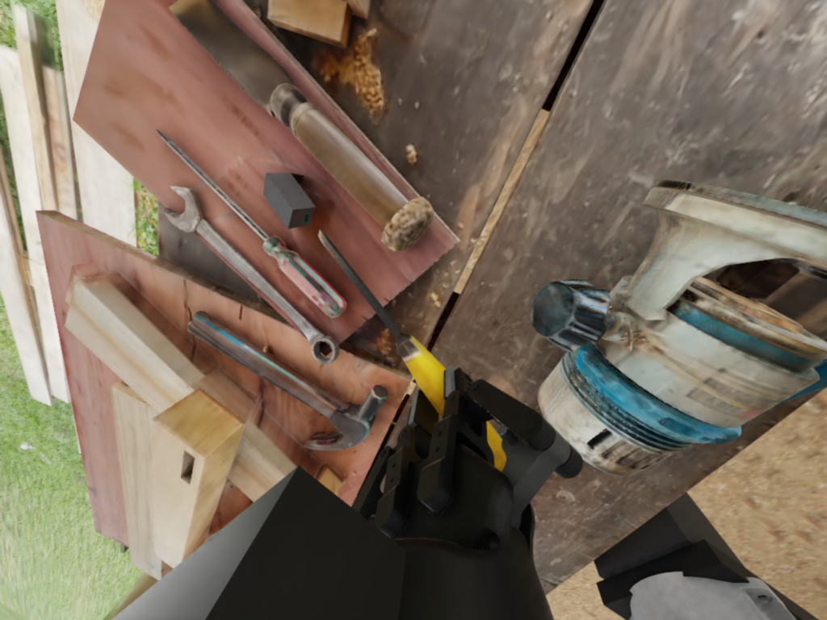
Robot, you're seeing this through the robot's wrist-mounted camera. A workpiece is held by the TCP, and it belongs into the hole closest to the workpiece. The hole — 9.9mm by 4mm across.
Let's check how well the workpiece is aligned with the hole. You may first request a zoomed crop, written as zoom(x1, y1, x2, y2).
zoom(280, 170, 380, 270)
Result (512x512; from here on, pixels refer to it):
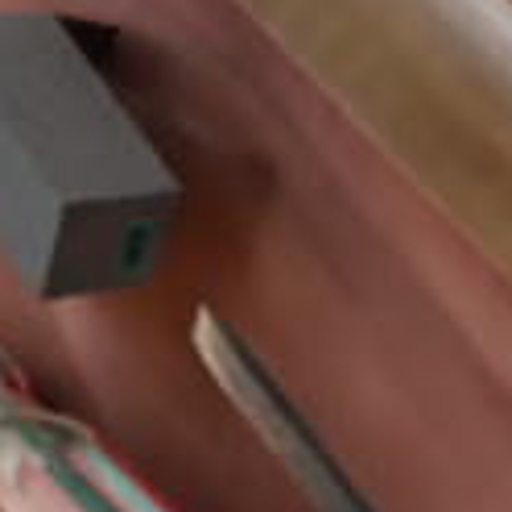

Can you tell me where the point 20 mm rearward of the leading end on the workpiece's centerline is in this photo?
(270, 413)

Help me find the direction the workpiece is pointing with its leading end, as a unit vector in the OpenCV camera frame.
[-0.62, -0.78, 0.10]

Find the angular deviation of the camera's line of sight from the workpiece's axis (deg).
59.8

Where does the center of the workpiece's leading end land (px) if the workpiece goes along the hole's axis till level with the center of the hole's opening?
(146, 248)

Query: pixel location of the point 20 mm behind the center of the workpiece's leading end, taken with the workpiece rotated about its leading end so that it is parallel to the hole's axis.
(267, 415)

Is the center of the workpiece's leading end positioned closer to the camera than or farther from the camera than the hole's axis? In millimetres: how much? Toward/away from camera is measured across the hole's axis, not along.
2 mm farther

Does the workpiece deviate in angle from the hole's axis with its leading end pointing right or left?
Left

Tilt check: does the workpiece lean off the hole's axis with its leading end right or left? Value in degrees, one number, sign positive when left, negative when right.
+1.6

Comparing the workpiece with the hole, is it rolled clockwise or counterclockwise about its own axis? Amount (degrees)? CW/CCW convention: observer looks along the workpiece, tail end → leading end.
Can't tell exactly from this view: somewhere between 14.0° clockwise and 16.0° counterclockwise. I'd look again from closer, or from another side.
